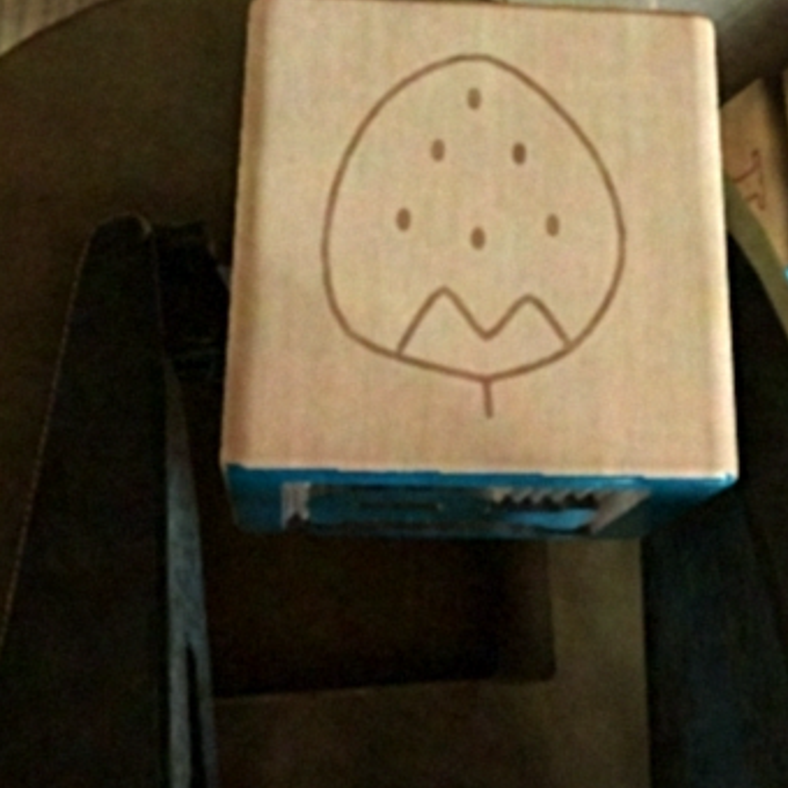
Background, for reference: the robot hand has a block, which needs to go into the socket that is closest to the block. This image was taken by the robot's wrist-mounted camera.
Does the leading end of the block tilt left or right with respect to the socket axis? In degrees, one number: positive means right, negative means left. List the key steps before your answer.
Leading end at (443, 335)
20 mm back along its center line: (469, 266)
If it were straight, that would be at (513, 283)
The difference has a component of 42.6 px left
At about 14.67 px/mm, that's 42.6 / 14.67 = 2.9 mm
Its tail end leans asin(2.9 / 20) = 8° that way, so its leading end points right
=> 8

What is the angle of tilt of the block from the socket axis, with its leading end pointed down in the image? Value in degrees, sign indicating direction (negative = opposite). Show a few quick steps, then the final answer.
Leading end at (443, 335)
20 mm back along its center line: (469, 266)
If it were straight, that would be at (513, 283)
The difference has a component of 15.2 px up in the image
At about 14.94 px/mm, that's 15.2 / 14.94 = 1.0 mm
Its tail end leans asin(1.0 / 20) = 3° that way, so its leading end points down in the image
=> 3

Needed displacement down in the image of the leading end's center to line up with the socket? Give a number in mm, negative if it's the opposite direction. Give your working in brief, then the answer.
Leading end at (443, 335), socket at (340, 472)
Gap along the axis ≈ 12.0 mm
Pushed straight in, it lands at (410, 361)
Its miss has a component of 113.4 px up in the image
Scale that way ≈ 12.33 px/mm
Offset = 113.4 / 12.33 = 9.2 mm
=> 9.2

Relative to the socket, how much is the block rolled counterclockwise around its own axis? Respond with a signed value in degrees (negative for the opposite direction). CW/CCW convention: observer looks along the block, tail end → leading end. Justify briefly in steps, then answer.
Across its leading end, its midline runs from (247, 329) to (635, 341)
Matched to the socket, that would run from (246, 345) to (634, 327)
So it's rolled about 4° clockwise
=> -4

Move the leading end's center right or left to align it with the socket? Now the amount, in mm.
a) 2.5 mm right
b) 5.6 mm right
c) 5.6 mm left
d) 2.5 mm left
c

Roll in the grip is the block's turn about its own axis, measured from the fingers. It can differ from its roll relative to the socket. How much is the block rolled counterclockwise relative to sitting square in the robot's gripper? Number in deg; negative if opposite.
-1
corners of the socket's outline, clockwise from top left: (128, 266), (527, 264), (557, 681), (124, 713)
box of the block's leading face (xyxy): [234, 144, 641, 541]
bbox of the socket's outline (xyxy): [124, 264, 557, 713]
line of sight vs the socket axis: 11°
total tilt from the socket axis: 9°
